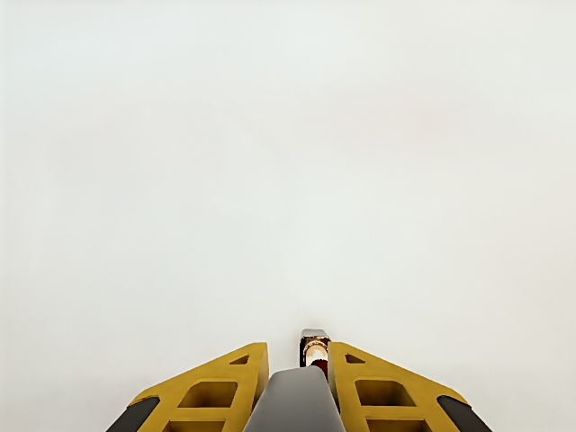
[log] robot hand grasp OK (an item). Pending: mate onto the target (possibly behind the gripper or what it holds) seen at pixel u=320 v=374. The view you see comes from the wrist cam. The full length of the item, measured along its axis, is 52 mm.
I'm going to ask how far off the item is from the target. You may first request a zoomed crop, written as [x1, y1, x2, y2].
[220, 292, 360, 432]
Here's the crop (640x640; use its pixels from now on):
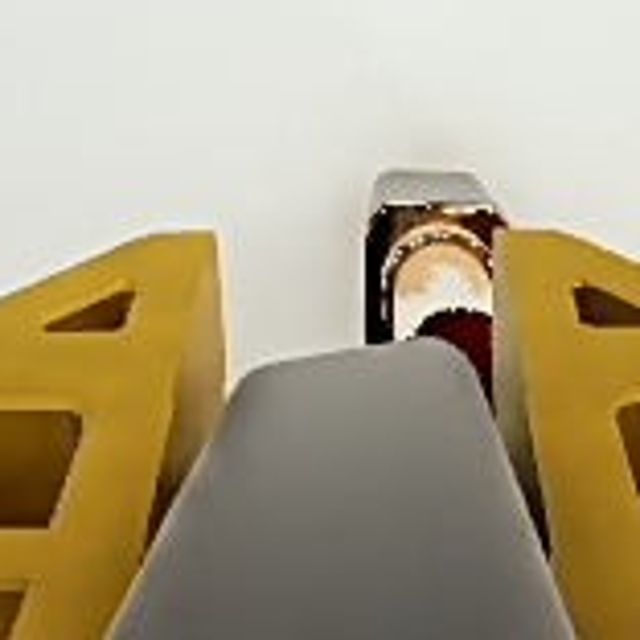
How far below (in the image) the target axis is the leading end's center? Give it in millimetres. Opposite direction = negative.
2.3
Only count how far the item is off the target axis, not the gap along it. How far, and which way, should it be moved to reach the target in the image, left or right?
6.3 mm right
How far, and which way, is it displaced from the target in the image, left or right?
6.3 mm left
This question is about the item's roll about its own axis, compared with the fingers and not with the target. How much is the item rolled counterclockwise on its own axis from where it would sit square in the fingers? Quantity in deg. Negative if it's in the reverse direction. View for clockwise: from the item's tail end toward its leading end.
9
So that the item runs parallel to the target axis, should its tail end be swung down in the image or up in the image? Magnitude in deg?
down, 2°
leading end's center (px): (365, 497)
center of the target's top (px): (461, 379)
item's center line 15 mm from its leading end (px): (362, 590)
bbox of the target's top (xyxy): [394, 304, 529, 456]
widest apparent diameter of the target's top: 152 px
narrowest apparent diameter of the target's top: 133 px
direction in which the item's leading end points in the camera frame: [0.05, 0.33, 0.94]
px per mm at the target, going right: 14.6
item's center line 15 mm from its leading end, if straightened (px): (359, 602)
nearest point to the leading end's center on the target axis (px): (478, 451)
